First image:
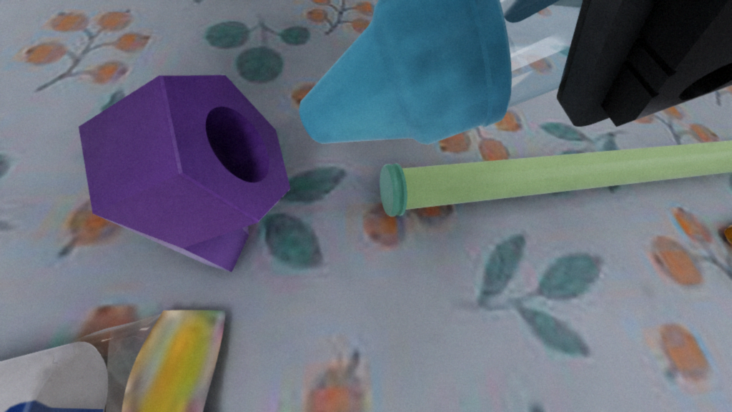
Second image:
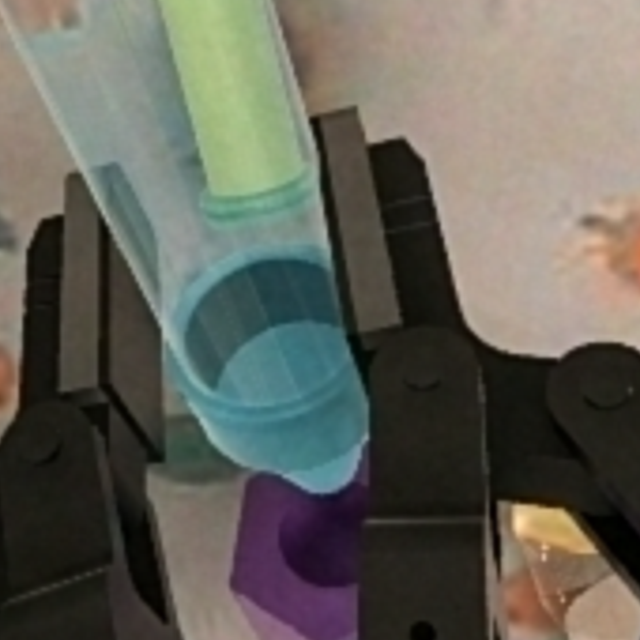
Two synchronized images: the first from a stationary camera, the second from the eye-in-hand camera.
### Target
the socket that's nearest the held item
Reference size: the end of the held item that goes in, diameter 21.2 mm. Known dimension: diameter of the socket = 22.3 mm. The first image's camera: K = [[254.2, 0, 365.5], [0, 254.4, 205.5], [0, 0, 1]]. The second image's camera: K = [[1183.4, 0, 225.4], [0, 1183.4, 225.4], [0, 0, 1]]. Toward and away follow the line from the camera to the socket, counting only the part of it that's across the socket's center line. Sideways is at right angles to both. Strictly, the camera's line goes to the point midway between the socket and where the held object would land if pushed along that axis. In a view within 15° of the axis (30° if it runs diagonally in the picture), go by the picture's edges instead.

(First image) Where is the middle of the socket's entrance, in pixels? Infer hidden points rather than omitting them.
(241, 145)

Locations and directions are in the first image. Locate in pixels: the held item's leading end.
(310, 123)

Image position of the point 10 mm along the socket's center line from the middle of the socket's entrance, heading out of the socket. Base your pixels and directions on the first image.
(269, 132)

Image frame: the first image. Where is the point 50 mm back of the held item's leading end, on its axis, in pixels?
(519, 26)

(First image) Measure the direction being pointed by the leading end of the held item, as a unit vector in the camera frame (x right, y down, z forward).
[-0.91, 0.30, 0.29]

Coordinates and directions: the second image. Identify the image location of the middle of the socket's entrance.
(335, 532)

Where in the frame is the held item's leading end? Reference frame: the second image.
(326, 466)

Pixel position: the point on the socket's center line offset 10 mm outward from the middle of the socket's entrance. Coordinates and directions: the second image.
(325, 506)

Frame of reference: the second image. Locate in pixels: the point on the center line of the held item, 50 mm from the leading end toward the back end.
(256, 294)

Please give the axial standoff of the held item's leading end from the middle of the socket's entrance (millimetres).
22.5 mm

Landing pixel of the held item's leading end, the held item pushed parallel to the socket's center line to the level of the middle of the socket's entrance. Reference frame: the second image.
(348, 527)

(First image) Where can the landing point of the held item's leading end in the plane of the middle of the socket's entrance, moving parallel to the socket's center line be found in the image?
(243, 153)

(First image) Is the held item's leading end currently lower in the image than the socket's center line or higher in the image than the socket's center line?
Lower

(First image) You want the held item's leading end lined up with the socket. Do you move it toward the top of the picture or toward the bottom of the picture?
Up

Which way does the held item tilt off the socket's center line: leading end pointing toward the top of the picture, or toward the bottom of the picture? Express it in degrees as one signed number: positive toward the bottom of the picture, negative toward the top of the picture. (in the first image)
1
